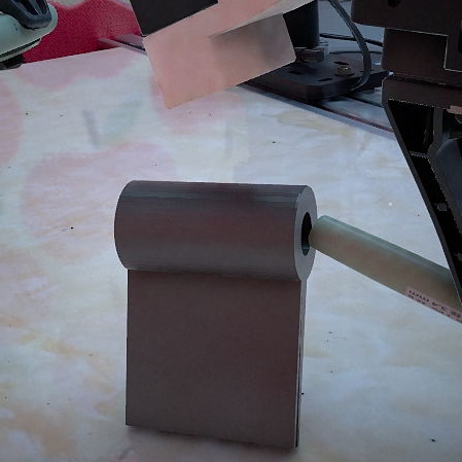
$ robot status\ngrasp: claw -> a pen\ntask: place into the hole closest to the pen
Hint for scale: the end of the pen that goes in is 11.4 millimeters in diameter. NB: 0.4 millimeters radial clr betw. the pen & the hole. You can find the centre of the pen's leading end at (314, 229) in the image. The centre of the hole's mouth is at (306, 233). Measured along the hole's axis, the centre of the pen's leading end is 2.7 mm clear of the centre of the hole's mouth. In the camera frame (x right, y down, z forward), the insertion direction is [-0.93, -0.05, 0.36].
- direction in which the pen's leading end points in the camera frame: [-0.82, -0.42, 0.38]
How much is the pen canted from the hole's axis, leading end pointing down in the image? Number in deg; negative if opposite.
-22
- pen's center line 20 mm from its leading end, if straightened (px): (387, 232)
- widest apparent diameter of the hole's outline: 44 px
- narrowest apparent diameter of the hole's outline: 11 px
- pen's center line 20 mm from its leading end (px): (379, 260)
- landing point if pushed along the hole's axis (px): (305, 228)
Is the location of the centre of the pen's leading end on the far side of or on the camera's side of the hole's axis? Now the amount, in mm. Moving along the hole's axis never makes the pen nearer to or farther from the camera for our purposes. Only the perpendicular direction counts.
1.5 mm to the camera's side
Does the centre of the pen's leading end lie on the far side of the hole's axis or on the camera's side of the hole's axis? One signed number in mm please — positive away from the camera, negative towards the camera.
-1.5
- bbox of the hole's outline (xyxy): [300, 211, 311, 255]
